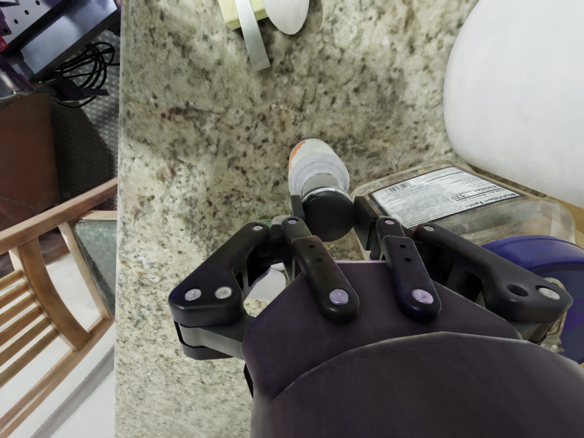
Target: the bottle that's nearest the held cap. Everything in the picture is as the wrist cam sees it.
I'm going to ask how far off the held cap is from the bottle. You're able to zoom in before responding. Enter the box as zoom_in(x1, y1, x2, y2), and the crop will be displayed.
zoom_in(250, 130, 370, 250)
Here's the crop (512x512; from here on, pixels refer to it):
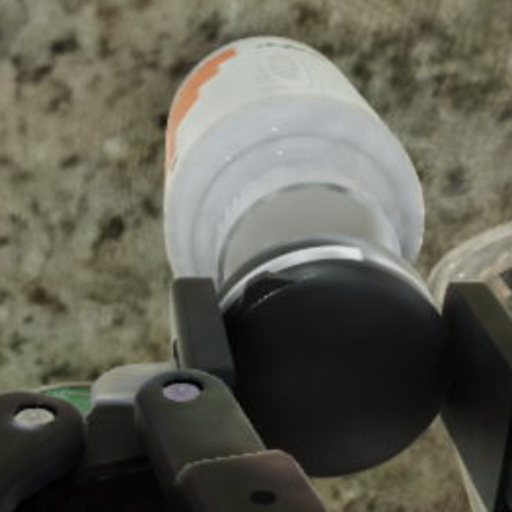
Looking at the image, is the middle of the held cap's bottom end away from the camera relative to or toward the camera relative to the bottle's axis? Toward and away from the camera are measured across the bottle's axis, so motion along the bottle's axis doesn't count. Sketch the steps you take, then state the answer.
Leading end at (318, 339), bottle at (308, 272)
Gap along the axis ≈ 5.1 mm
Pushed straight on, it lands at (314, 327)
Its miss has a component of 54.6 px away from the camera
Scale that way ≈ 5.28 px/mm
Offset = 54.6 / 5.28 = 10.3 mm
Answer: Away
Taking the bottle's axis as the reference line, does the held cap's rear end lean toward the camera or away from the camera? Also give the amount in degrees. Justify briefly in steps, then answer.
If it were straight, the held cap would be seen about 26° from end-on
It's seen about 30° from end-on
Its rear end leans 30 - 26 = 4° away from the camera, so its leading end points toward the camera
Answer: 4° away
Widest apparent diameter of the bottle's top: 187 px
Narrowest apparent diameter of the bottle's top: 169 px
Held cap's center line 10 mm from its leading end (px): (325, 369)
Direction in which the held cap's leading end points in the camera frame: [-0.01, -0.52, 0.85]
